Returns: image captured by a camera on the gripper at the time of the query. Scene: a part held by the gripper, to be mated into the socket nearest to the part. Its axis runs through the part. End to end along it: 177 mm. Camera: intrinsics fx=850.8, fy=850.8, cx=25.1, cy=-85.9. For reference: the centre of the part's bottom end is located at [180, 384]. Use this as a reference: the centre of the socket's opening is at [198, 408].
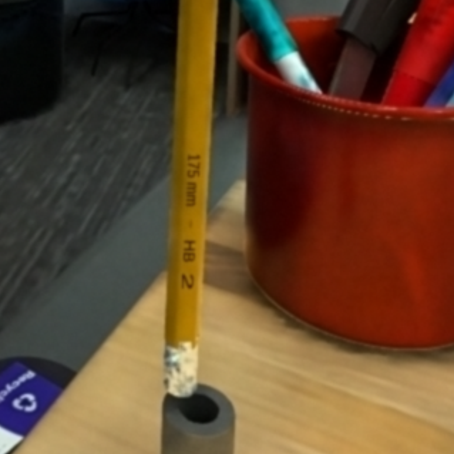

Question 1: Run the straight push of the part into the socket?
Not yet. Shift the part 0.0043 m right and 0.0016 m toward the camera. Then slide it straight in.
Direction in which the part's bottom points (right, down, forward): [0.00, 0.98, 0.20]
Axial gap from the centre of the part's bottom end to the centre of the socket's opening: 0.0040 m
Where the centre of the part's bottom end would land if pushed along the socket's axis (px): [179, 400]
